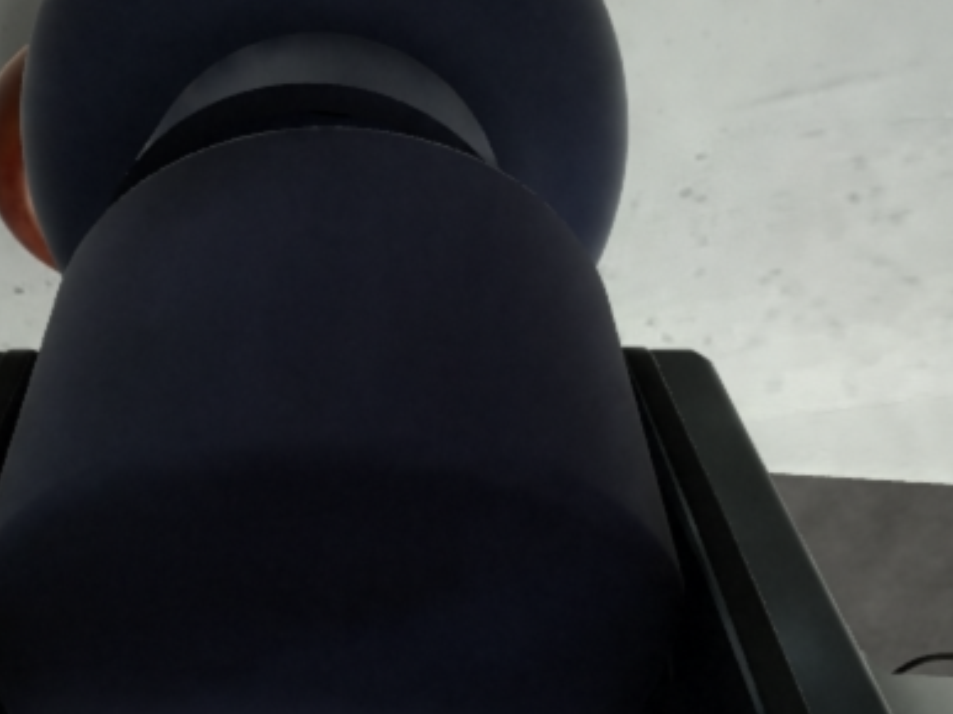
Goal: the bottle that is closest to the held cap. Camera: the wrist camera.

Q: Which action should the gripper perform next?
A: Swing the held cap's back end 16° to the near side, pivoting on its leading end. Shift the held cap 2 mm left and 2 mm to the near side. Then guide it straight on.
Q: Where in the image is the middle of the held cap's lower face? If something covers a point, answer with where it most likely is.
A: x=335, y=368
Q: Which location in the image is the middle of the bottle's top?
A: x=315, y=312
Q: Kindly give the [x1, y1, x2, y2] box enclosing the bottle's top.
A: [92, 84, 535, 493]
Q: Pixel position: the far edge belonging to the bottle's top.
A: x=306, y=496
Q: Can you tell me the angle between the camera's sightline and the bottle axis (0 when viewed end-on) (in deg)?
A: 24°
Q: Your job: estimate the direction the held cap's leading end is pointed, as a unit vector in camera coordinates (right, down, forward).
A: [-0.02, -0.74, 0.67]
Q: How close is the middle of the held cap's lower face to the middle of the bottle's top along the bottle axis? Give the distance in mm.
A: 7 mm
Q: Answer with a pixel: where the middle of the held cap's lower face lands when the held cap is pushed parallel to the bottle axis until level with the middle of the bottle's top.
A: x=337, y=331
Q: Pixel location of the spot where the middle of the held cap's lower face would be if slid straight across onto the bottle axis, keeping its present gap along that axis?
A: x=312, y=348
